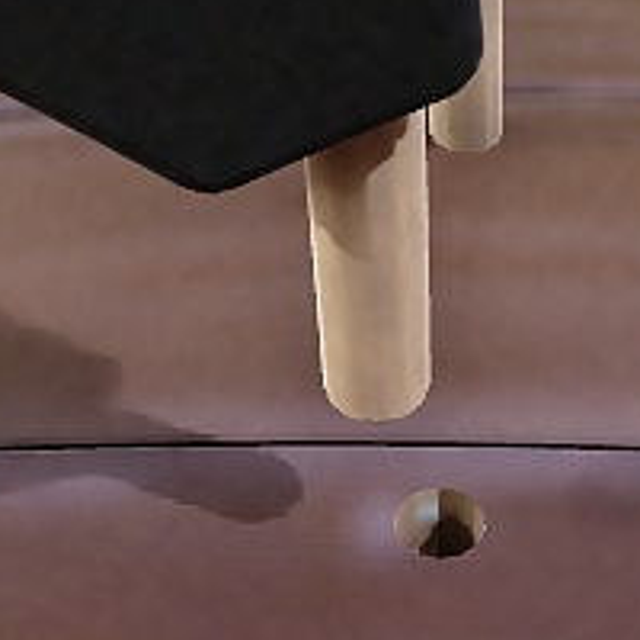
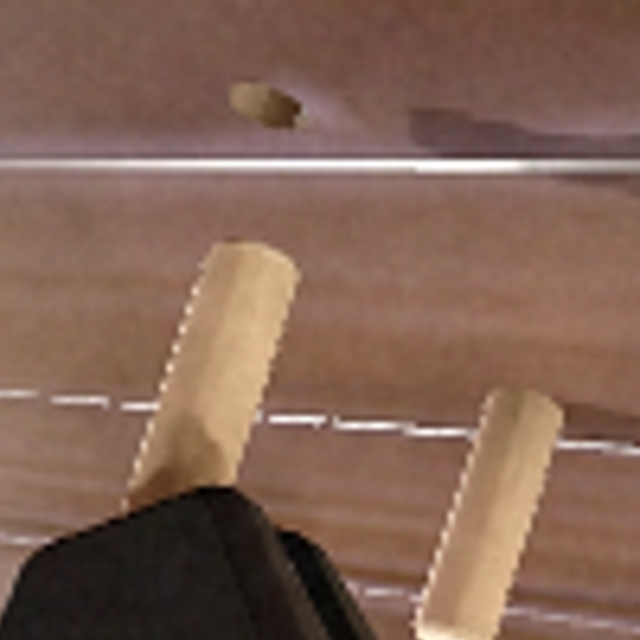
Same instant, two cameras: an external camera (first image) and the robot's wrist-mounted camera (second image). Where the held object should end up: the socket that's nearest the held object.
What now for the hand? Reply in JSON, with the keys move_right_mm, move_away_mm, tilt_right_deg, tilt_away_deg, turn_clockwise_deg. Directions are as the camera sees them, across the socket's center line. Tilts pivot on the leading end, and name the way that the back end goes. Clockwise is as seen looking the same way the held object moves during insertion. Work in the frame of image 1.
{"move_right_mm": 3.4, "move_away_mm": -0.2, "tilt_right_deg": 0, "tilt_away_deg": -4, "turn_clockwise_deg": 0}
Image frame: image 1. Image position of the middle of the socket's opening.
(439, 522)
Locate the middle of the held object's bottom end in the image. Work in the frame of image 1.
(377, 394)
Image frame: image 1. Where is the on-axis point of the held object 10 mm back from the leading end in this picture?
(369, 240)
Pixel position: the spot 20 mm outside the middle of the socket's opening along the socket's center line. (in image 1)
(437, 256)
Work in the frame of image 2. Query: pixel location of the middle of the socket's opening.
(269, 107)
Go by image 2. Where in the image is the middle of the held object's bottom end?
(256, 255)
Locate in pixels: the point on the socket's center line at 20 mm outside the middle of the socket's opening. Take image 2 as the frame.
(158, 392)
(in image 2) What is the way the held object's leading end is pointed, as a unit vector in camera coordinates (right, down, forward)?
[0.31, -0.90, 0.32]
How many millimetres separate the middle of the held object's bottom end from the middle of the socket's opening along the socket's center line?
10 mm
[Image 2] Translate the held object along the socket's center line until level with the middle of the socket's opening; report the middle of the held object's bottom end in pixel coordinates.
(312, 107)
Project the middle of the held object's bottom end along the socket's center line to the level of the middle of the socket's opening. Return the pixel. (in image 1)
(383, 520)
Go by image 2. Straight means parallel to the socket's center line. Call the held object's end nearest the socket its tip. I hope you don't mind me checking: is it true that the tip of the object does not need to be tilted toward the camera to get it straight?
Yes
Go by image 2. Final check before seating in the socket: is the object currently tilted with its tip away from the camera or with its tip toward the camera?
It is tilted with its tip 3° toward the camera.
